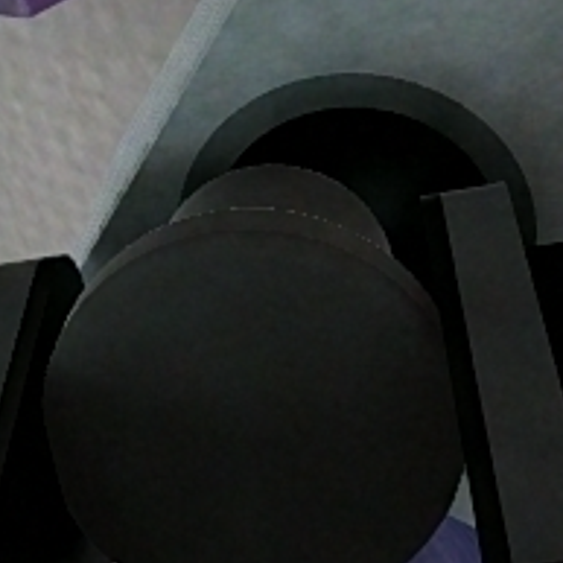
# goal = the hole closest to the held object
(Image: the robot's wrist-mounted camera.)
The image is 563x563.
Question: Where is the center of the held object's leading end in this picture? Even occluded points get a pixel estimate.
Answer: (275, 270)

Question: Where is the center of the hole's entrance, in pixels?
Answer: (355, 236)

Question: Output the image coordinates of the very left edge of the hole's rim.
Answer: (213, 220)

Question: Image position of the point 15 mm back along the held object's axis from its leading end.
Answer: (264, 350)

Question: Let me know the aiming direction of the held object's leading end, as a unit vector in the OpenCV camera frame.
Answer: [0.06, -0.25, 0.97]

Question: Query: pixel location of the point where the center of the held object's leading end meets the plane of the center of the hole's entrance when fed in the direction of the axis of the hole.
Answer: (277, 258)

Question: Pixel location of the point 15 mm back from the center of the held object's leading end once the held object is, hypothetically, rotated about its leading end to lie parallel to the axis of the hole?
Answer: (260, 374)

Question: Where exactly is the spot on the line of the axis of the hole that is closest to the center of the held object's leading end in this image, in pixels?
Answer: (354, 248)

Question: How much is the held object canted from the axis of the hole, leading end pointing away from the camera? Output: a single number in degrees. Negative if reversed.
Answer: 8.4

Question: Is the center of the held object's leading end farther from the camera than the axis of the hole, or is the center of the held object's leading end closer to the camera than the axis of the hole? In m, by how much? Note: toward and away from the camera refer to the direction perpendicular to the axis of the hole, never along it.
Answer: 0.003 m farther

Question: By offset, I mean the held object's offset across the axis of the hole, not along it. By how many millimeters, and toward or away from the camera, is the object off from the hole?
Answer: 3 mm away from the camera.

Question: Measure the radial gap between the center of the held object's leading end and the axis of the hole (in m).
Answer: 0.008
